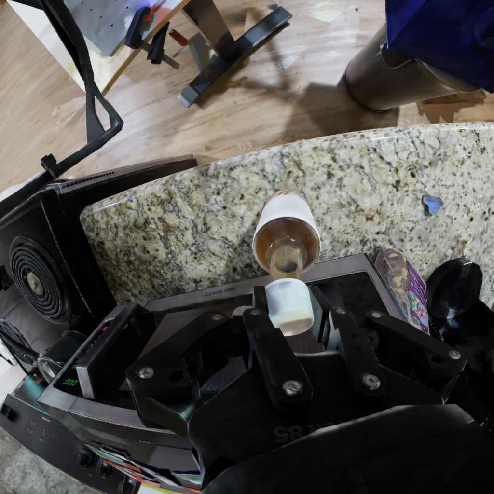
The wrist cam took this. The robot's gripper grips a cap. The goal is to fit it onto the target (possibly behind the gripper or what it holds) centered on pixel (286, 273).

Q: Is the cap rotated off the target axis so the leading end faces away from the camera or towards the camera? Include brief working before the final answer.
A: Leading end at (285, 293)
20 mm back along its center line: (288, 319)
If it were straight, that would be at (285, 311)
The difference has a component of 8.5 px away from the camera
At about 1.31 px/mm, that's 8.5 / 1.31 = 6.5 mm
Its rear end leans asin(6.5 / 20) = 19° that way, so its leading end points towards the camera
=> towards
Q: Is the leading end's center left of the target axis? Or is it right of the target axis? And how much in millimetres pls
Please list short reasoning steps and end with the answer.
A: Leading end at (285, 293), target at (286, 273)
Gap along the axis ≈ 27.9 mm
Pushed straight on, it lands at (285, 273)
Its miss has a component of 0.5 px left
Scale that way ≈ 1.33 px/mm
Offset = 0.5 / 1.33 = 0.4 mm
=> left, 0.4 mm
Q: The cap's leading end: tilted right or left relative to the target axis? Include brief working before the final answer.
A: Leading end at (285, 293)
20 mm back along its center line: (288, 319)
If it were straight, that would be at (285, 311)
The difference has a component of 3.2 px right
At about 1.68 px/mm, that's 3.2 / 1.68 = 1.9 mm
Its rear end leans asin(1.9 / 20) = 5° that way, so its leading end points left
=> left
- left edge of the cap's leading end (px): (262, 294)
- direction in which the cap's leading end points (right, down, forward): [0.01, -0.66, 0.75]
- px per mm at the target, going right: 1.3
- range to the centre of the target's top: 19.3 cm
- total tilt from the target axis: 20°
